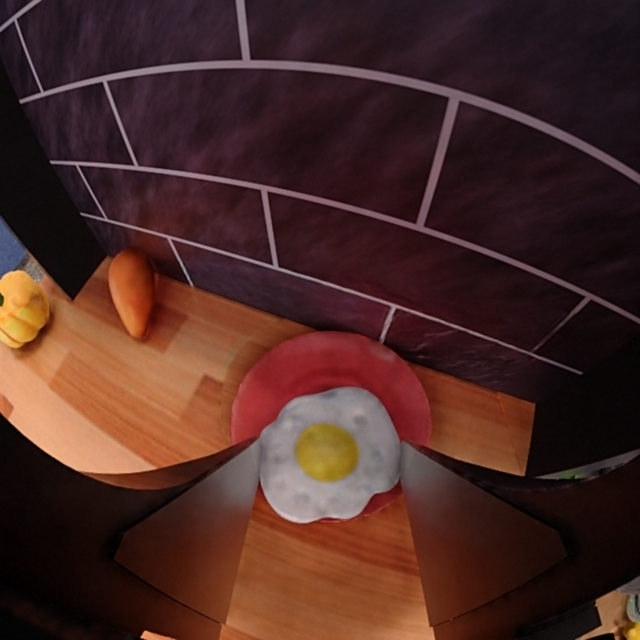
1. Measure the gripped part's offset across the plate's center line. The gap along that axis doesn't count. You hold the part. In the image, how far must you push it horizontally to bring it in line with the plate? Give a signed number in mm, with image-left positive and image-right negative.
-3.4 mm
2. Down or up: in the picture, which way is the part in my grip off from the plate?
down
